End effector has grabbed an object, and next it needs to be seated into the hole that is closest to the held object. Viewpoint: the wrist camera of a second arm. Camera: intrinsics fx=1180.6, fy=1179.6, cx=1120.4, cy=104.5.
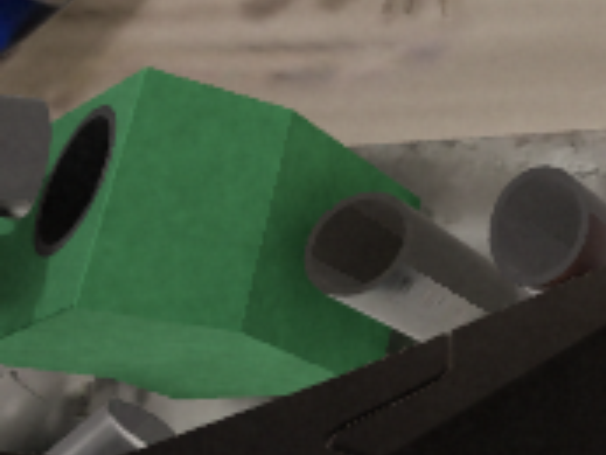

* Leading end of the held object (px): (30, 158)
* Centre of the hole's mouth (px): (74, 179)
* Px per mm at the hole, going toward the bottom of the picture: 3.6
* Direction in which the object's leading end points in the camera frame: [0.55, 0.13, 0.82]
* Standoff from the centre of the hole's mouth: 11.4 mm
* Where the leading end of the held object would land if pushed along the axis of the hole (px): (79, 169)

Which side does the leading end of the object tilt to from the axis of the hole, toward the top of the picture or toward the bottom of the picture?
Up

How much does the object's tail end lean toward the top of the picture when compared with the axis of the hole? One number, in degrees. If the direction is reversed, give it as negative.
-11.2
